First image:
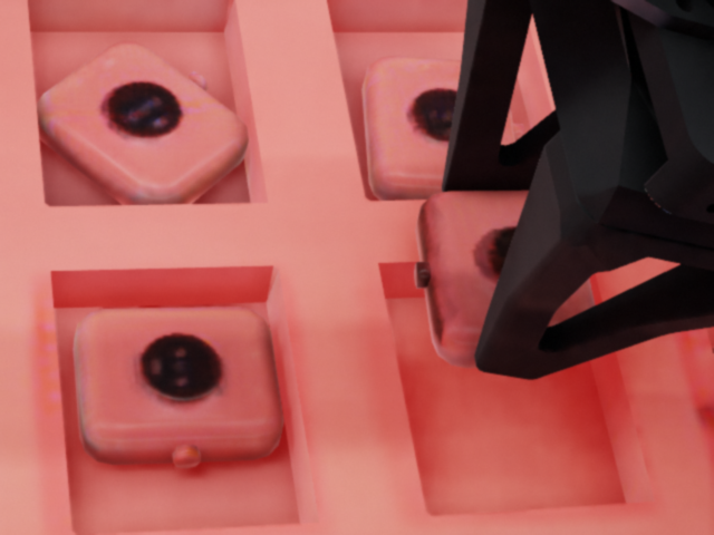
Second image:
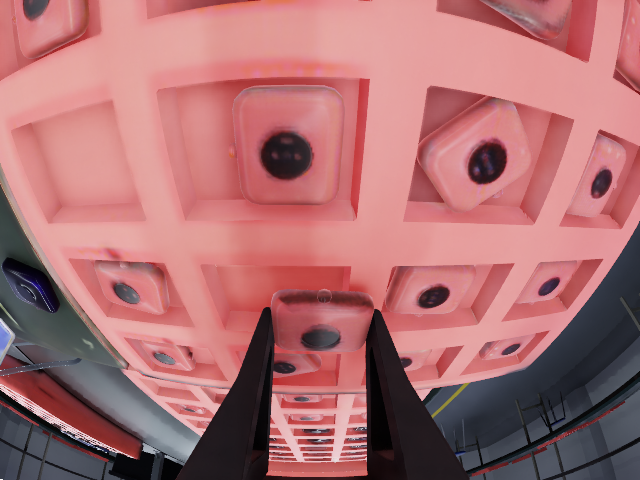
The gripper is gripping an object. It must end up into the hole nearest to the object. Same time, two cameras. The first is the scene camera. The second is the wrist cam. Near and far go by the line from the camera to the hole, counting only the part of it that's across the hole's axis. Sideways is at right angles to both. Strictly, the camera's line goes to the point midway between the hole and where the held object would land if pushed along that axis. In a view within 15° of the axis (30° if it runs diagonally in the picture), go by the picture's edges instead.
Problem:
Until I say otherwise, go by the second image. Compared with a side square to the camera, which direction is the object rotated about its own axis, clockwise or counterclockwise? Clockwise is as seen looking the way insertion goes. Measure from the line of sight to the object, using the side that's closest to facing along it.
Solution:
clockwise
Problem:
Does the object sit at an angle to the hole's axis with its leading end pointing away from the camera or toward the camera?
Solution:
away
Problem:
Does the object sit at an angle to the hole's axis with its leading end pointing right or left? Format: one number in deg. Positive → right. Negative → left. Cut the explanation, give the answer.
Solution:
1
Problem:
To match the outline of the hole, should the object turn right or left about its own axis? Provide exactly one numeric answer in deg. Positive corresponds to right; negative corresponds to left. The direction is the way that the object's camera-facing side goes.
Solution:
-3
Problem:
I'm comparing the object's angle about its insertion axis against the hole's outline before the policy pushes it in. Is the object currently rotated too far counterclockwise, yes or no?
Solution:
No.
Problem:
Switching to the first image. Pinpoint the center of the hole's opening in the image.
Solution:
(512, 379)
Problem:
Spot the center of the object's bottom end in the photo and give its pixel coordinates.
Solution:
(502, 287)
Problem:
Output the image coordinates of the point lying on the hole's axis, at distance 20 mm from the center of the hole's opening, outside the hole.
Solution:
(536, 326)
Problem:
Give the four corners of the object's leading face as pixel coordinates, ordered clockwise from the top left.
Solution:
(410, 209), (566, 207), (598, 367), (435, 372)
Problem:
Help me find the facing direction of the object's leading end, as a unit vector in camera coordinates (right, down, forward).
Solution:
[-0.12, 0.57, 0.81]
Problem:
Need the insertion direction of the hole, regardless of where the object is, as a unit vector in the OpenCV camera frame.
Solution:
[-0.18, 0.58, 0.80]
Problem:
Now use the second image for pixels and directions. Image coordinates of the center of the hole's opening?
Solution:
(278, 303)
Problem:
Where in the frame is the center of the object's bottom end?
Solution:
(320, 316)
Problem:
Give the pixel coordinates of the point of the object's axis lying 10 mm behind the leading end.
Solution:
(321, 334)
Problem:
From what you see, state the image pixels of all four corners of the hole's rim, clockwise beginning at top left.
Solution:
(199, 263), (352, 265), (343, 333), (223, 330)
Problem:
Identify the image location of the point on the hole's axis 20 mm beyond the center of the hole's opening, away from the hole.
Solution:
(275, 341)
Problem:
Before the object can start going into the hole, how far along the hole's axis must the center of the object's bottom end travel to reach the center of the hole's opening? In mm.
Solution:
7 mm
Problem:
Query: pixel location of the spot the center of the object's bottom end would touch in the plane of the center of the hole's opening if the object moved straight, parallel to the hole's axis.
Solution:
(320, 303)
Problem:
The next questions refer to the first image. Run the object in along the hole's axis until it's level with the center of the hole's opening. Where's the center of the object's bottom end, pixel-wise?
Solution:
(495, 305)
